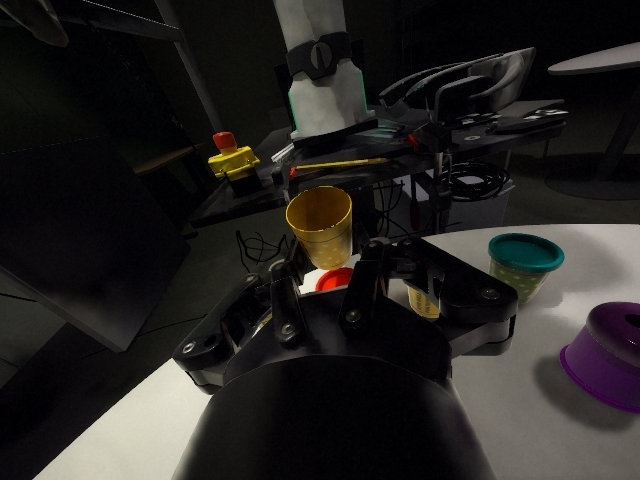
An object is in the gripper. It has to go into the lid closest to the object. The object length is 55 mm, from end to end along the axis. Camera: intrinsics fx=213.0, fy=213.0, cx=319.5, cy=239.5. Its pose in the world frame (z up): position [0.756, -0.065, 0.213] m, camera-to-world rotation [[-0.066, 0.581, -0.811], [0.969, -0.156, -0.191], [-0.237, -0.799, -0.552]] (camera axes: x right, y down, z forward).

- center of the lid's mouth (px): (340, 285)
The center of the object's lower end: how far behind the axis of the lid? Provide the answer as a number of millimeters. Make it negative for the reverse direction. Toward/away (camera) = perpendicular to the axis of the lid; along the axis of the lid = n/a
+0.6
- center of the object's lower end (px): (331, 253)
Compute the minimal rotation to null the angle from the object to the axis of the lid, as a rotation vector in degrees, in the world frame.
[3, -15, 0]
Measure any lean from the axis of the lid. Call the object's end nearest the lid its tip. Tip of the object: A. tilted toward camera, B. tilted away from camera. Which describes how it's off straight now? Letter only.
B
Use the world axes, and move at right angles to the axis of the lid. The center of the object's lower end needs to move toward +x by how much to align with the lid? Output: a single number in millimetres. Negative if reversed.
+0.6
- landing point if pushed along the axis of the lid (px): (339, 284)
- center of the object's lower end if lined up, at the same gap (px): (331, 253)
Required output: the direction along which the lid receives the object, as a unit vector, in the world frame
[0.00, 0.00, -1.00]
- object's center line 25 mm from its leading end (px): (326, 235)
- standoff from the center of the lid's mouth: 40.7 mm
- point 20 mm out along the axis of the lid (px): (336, 270)
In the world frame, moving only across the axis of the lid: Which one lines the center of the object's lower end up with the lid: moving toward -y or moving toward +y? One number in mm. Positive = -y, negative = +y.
-0.5
